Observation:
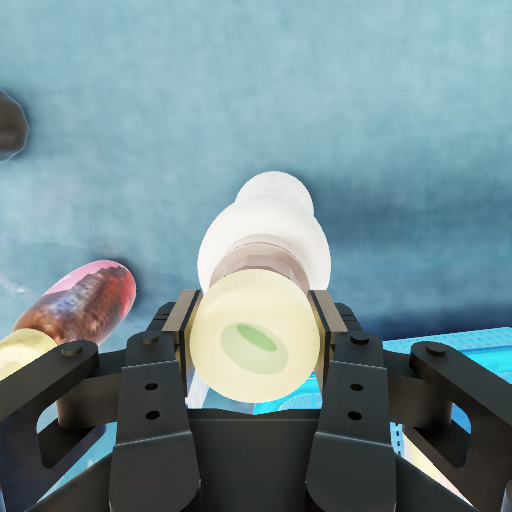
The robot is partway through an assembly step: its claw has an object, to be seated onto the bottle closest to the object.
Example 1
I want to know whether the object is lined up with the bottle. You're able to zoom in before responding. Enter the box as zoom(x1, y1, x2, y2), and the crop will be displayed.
zoom(180, 180, 350, 350)
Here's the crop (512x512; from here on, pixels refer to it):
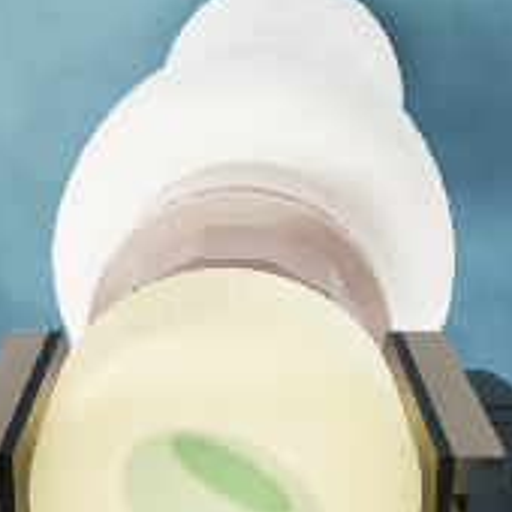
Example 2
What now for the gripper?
Tilt the object's back end 4 degrees left, pivoting on its leading end. Then slide it straight on.
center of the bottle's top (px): (231, 386)
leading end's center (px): (225, 429)
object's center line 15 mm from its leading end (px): (225, 494)
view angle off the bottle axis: 24 degrees
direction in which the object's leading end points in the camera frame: [0.00, -0.29, 0.96]
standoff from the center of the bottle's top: 13 mm
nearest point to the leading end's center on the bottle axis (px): (223, 430)
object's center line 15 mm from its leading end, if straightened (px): (214, 492)
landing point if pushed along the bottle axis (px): (232, 386)
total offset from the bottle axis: 0 mm
